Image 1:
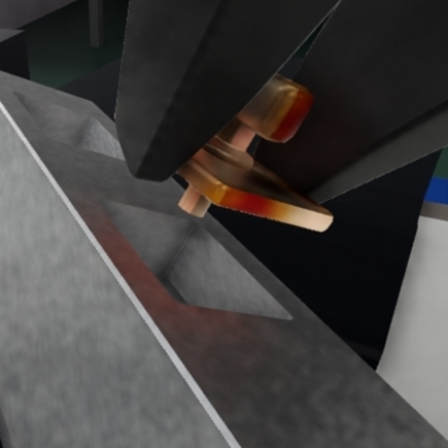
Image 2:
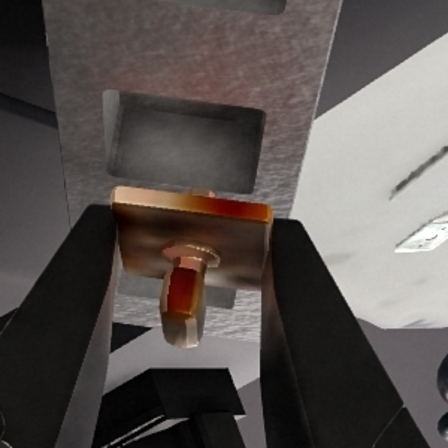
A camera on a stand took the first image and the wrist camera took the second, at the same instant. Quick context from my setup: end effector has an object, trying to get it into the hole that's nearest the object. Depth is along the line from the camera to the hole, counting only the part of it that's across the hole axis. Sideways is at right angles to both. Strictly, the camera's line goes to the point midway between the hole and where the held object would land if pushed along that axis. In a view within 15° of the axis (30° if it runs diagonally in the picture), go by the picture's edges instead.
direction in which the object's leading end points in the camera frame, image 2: [0.15, -0.84, 0.53]
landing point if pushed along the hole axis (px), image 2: [206, 150]
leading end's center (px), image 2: [200, 193]
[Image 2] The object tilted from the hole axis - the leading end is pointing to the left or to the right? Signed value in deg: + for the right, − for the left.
+0.7
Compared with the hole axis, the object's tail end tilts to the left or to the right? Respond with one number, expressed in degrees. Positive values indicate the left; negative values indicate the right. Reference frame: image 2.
+0.7
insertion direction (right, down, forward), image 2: [0.14, -0.83, 0.53]
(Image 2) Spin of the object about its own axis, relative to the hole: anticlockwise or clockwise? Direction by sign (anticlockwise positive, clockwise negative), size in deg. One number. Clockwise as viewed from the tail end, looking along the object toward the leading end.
+3.3
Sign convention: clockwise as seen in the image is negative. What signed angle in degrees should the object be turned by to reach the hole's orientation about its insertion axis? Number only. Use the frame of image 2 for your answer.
-3.3
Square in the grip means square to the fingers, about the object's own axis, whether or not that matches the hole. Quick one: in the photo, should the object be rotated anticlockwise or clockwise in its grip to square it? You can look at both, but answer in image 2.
It should be rotated clockwise in its grip.
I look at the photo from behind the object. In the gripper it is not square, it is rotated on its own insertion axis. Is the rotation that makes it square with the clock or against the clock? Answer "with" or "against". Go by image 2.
with
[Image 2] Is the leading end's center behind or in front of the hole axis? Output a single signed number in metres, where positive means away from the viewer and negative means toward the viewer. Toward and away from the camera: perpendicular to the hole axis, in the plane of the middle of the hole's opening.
+0.001
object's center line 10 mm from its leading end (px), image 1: [230, 141]
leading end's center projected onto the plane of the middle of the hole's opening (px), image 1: [168, 248]
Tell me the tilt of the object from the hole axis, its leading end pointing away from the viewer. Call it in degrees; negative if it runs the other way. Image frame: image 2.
-0.5
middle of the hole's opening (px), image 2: [181, 145]
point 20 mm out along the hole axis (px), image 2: [160, 286]
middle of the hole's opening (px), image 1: [189, 255]
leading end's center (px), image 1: [190, 209]
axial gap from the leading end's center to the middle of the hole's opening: 0.006 m
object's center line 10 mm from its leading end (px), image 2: [189, 265]
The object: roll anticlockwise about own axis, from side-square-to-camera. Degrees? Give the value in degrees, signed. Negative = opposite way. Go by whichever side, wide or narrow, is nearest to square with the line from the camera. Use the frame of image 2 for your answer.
+4.8
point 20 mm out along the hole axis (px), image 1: [268, 123]
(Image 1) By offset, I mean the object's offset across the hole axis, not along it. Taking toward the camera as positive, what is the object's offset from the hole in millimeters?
2 mm
